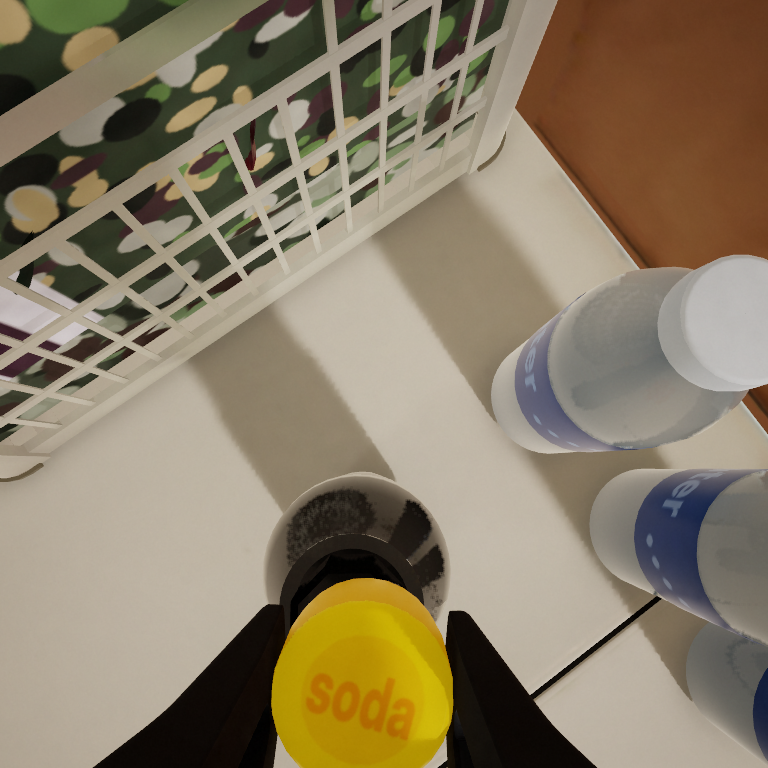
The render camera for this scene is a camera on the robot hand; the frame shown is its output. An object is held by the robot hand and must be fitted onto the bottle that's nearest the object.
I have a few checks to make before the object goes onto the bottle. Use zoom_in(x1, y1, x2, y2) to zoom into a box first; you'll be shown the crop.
zoom_in(240, 438, 570, 768)
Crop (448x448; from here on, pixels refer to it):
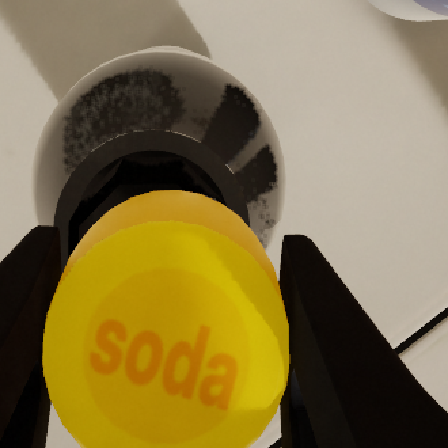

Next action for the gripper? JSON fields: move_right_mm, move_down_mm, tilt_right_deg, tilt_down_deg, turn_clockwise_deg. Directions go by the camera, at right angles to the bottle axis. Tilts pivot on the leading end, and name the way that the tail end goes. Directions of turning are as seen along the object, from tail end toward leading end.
{"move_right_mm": -3.0, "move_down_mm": -4.7, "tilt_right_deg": 1, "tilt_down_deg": -1, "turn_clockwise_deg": 0}

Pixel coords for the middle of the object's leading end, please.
(170, 297)

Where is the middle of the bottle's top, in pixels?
(148, 255)

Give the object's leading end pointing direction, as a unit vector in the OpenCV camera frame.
[-0.01, 0.11, 0.99]

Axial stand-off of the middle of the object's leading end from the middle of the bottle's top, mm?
Unclear from nearly end-on: probably 0 to 8 mm. A side view would help.

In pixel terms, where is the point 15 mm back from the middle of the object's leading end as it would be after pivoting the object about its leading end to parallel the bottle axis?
(168, 338)

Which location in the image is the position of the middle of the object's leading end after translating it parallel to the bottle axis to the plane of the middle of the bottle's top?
(170, 292)
